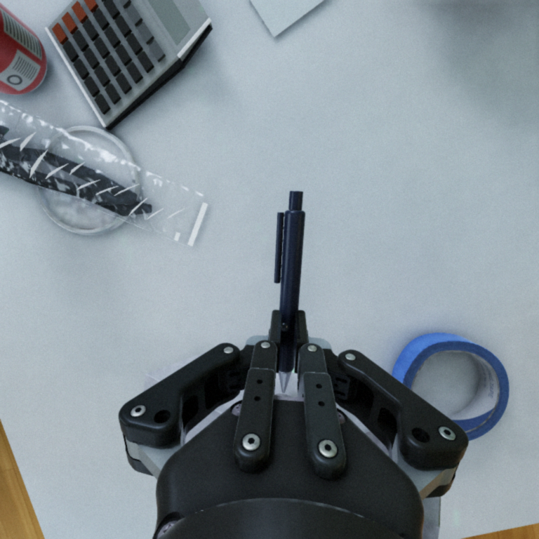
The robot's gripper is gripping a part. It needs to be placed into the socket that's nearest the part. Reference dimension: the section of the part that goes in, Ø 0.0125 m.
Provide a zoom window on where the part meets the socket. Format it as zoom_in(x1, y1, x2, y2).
zoom_in(230, 310, 340, 420)
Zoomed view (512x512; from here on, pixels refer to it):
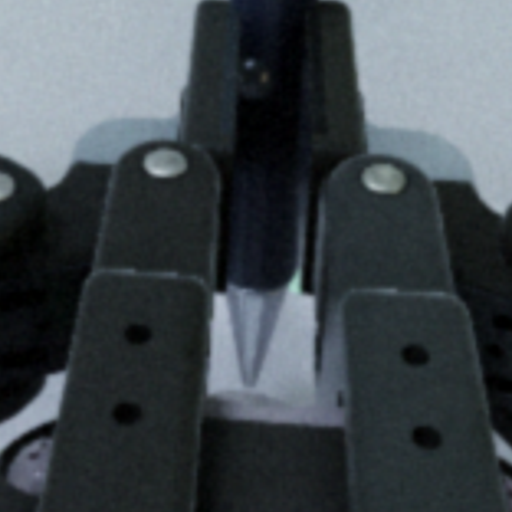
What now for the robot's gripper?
Swing the part's rear end 2 deg right and 10 deg farther from the camera, pivoting on its leading end. Move the part 2.8 mm closer to the camera. Then push it straight in.
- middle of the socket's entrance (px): (248, 422)
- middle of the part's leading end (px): (249, 385)
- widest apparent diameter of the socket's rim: 123 px
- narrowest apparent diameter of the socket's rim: 64 px
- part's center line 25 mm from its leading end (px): (258, 238)
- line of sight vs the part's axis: 53 deg
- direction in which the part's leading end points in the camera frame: [-0.04, 0.97, 0.25]
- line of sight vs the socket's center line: 61 deg
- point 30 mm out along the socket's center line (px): (270, 229)
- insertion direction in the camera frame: [-0.10, 0.99, 0.08]
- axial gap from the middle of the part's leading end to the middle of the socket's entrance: 4.3 mm
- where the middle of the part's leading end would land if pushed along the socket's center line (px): (246, 412)
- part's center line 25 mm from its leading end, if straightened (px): (266, 225)
